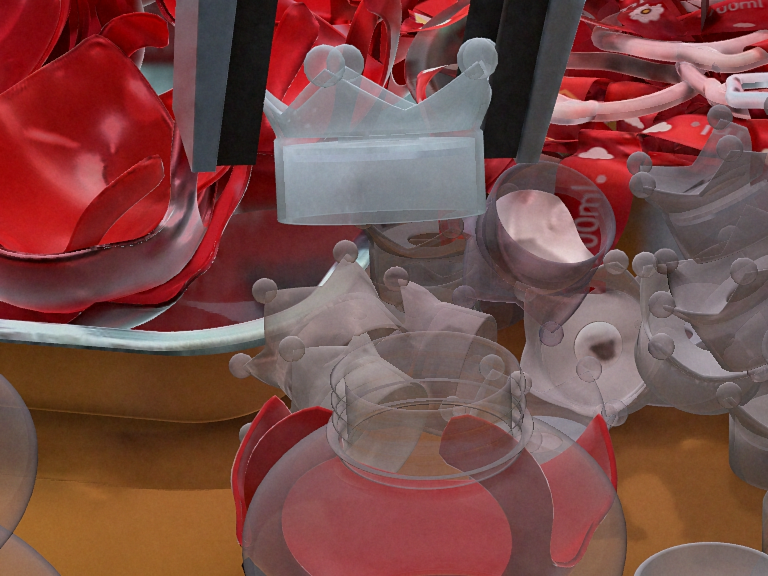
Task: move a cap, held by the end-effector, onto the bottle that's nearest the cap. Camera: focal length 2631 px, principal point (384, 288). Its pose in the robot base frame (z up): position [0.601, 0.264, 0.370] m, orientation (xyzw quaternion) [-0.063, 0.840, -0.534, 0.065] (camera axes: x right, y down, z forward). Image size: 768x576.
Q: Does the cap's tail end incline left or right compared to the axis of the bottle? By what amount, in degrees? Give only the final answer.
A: 0°
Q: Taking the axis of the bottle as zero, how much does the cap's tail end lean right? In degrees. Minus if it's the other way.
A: 0
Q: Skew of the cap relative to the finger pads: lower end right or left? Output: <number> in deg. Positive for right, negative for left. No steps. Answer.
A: 2
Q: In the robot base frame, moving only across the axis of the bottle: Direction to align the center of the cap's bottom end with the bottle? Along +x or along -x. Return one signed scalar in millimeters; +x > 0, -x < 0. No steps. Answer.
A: -5.5
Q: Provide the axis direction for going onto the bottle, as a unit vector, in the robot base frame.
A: [0.00, 0.00, -1.00]
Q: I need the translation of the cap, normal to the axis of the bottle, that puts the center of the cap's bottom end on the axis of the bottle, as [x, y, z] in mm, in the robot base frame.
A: [-5.5, -8.4, 0.0]
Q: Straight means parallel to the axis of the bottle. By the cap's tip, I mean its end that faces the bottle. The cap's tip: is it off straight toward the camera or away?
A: Toward, by 20°.
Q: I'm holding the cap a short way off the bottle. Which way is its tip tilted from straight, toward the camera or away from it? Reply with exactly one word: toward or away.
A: toward
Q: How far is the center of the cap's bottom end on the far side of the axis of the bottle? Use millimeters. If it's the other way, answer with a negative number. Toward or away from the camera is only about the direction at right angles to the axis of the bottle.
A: -7.2
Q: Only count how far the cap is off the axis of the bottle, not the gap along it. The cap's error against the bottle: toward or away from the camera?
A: Toward
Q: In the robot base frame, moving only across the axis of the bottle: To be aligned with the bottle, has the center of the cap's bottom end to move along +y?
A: no
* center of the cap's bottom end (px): (382, 217)
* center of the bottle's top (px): (425, 369)
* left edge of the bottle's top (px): (330, 374)
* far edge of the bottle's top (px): (423, 328)
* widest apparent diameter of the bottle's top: 190 px
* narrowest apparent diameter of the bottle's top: 84 px
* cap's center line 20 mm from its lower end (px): (377, 109)
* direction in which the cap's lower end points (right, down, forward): [0.04, 0.99, 0.09]
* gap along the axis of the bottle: 35.5 mm
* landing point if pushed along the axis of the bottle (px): (390, 388)
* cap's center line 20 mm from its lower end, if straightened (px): (377, 116)
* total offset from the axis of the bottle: 10.0 mm
